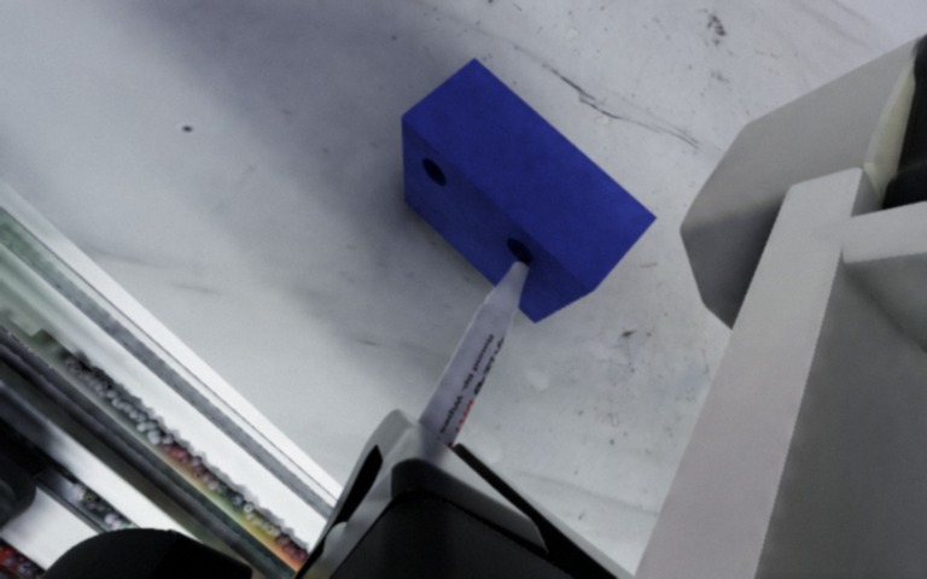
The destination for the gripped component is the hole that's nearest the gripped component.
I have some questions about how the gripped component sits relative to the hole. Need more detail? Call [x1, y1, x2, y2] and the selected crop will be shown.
[430, 210, 580, 360]
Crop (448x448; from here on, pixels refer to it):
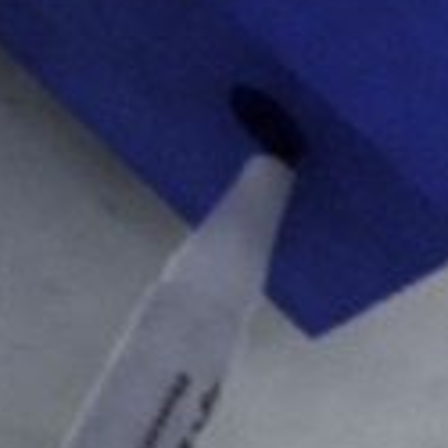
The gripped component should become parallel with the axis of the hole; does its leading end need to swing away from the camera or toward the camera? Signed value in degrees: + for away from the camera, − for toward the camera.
-9
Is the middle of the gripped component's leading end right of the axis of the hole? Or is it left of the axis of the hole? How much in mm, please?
3.3 mm right
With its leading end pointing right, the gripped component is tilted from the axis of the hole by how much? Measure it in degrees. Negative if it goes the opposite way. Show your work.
Leading end at [288, 138]
30 mm back along its center line: [187, 334]
If it were straight, that would be at [129, 305]
The difference has a component of 60.7 px right
At about 8.48 px/mm, that's 60.7 / 8.48 = 7.2 mm
Its back end leans asin(7.2 / 30) = 14° that way, so its leading end points left
Answer: -14
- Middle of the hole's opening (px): [267, 122]
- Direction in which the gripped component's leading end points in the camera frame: [0.46, -0.79, 0.41]
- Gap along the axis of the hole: 0.0 mm
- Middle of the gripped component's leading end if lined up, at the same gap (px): [266, 123]
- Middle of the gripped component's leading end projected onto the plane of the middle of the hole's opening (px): [288, 138]
